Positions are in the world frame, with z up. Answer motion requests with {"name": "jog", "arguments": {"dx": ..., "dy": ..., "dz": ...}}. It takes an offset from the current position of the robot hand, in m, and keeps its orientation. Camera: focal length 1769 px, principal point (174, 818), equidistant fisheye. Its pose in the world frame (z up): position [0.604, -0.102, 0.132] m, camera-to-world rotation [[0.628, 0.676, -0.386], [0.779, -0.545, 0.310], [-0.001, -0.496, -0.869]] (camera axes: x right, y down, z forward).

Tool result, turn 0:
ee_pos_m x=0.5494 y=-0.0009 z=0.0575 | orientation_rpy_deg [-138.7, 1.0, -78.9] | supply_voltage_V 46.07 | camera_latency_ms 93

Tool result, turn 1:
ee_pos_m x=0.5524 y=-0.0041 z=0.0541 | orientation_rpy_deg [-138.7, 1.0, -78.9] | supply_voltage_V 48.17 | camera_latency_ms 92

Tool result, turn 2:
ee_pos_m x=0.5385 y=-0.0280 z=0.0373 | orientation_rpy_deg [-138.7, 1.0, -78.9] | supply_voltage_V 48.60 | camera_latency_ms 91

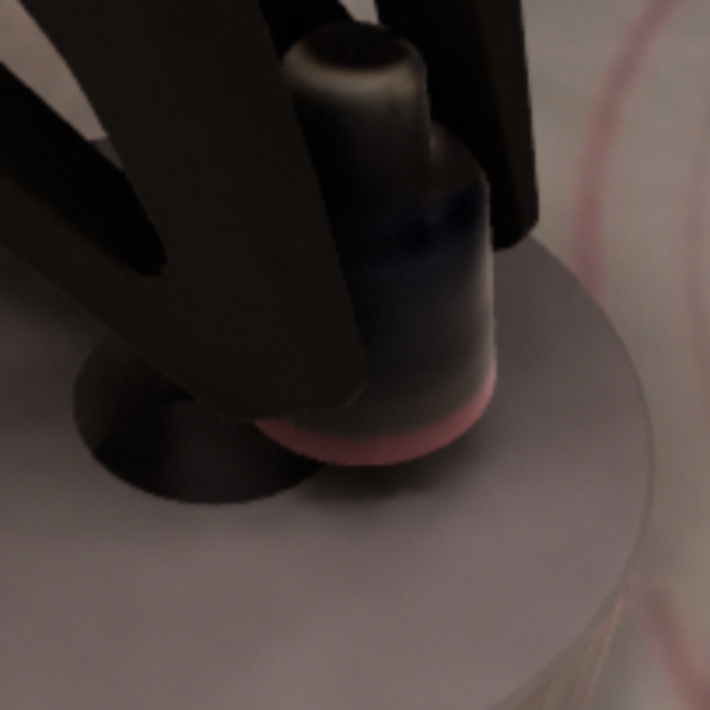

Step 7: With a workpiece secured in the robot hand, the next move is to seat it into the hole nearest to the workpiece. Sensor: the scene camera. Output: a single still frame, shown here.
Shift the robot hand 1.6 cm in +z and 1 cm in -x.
{"name": "jog", "arguments": {"dx": -0.0100, "dy": 0.0000, "dz": 0.0160}}
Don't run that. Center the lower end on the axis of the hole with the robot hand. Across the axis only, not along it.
{"name": "jog", "arguments": {"dx": -0.0082, "dy": -0.0089, "dz": 0.0000}}
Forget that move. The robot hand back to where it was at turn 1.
{"name": "jog", "arguments": {"dx": 0.0139, "dy": 0.0239, "dz": 0.0168}}
